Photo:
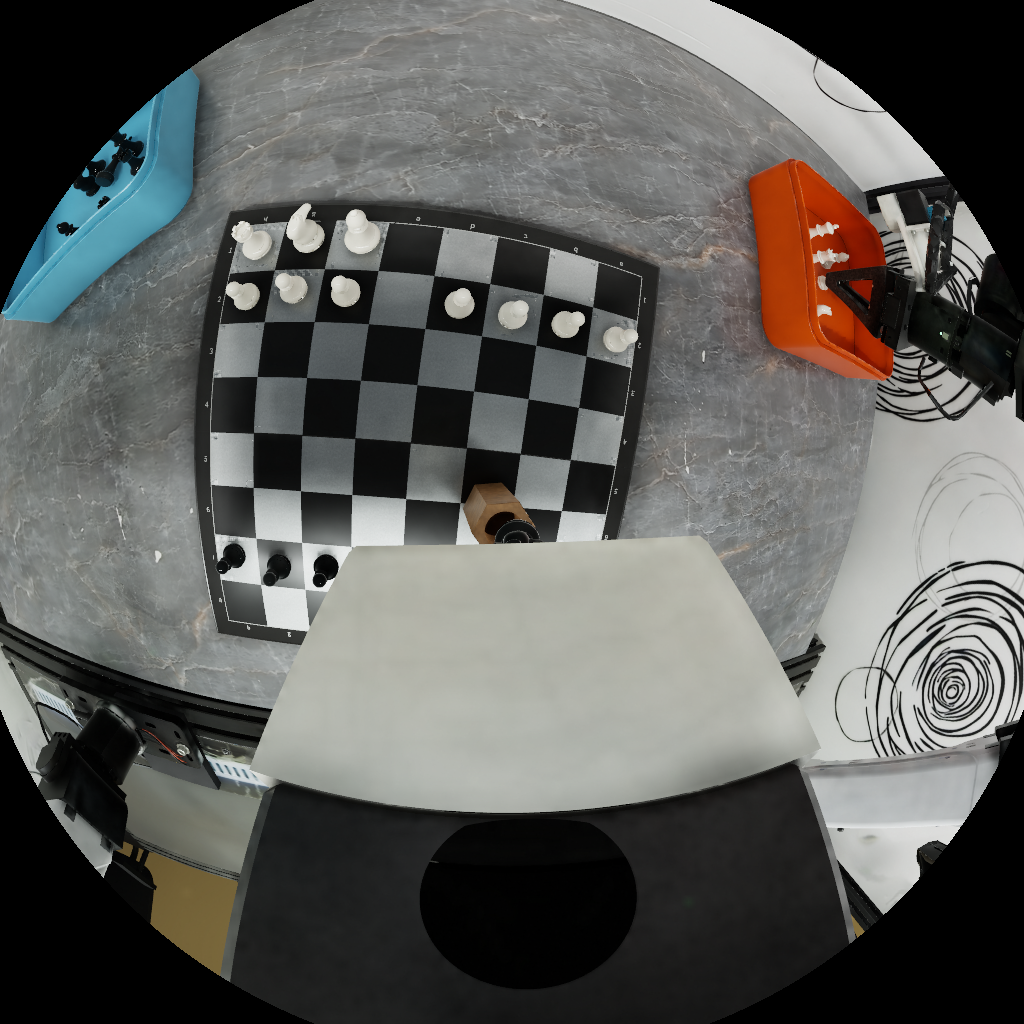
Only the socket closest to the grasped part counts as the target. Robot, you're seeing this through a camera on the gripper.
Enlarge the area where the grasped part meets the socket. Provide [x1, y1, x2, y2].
[460, 470, 570, 580]
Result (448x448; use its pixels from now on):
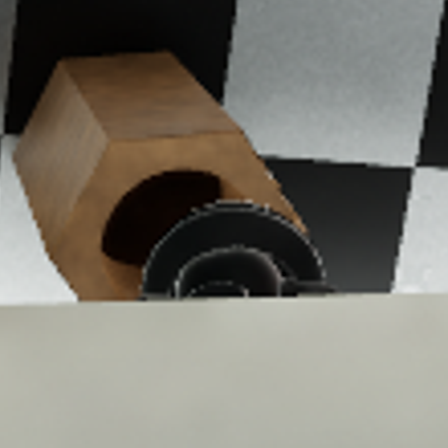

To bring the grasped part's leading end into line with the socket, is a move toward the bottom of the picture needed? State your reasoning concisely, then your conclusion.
Leading end at (232, 276), socket at (180, 246)
Gap along the axis ≈ 25.6 mm
Pushed straight in, it lands at (181, 201)
Its miss has a component of 44.9 px toward the top of the picture
Scale that way ≈ 8.04 px/mm
Offset = 44.9 / 8.04 = 5.6 mm
=> Yes
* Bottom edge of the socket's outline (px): (181, 321)
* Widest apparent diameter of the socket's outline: 161 px
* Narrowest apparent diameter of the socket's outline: 148 px
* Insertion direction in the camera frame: [-0.22, -0.28, 0.93]
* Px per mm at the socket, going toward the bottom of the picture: 8.0
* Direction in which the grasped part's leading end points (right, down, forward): [-0.01, -0.37, 0.93]
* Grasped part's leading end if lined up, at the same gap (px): (231, 327)
